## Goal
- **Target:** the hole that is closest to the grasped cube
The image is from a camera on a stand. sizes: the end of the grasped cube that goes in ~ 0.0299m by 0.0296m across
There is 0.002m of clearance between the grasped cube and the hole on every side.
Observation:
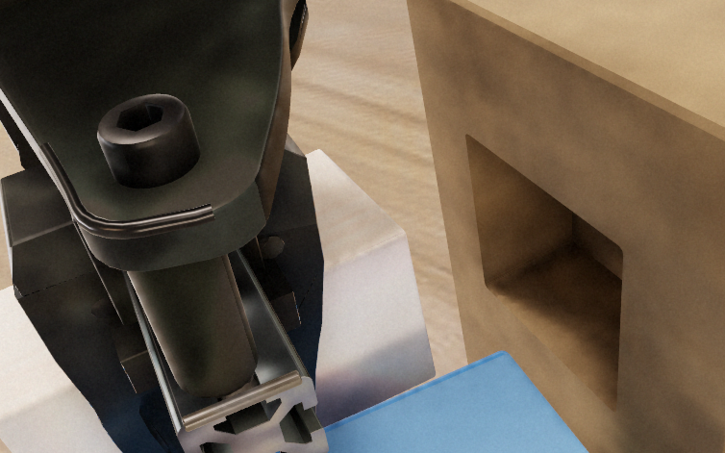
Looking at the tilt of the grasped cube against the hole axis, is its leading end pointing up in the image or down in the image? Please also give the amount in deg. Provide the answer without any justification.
1° down

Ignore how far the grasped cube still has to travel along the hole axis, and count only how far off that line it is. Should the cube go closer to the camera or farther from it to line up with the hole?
Closer

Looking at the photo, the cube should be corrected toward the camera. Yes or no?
Yes

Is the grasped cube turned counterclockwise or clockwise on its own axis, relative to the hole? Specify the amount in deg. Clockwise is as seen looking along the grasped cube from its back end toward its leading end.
3° counterclockwise

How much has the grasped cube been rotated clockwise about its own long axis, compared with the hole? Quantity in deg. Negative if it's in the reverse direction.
-3

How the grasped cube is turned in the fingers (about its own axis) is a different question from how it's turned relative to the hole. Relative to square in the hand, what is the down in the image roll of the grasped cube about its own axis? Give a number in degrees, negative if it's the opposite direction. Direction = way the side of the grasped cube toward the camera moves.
-6

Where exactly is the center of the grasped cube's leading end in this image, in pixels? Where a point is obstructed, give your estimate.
(377,259)

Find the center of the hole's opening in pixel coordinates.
(539,271)

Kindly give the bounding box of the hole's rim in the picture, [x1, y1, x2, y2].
[464, 131, 623, 415]

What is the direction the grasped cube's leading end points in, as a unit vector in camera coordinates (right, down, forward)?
[0.90, -0.43, 0.10]

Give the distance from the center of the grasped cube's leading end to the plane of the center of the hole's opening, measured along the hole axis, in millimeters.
19.1

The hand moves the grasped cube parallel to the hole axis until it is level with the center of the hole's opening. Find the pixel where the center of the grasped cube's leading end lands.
(481,207)
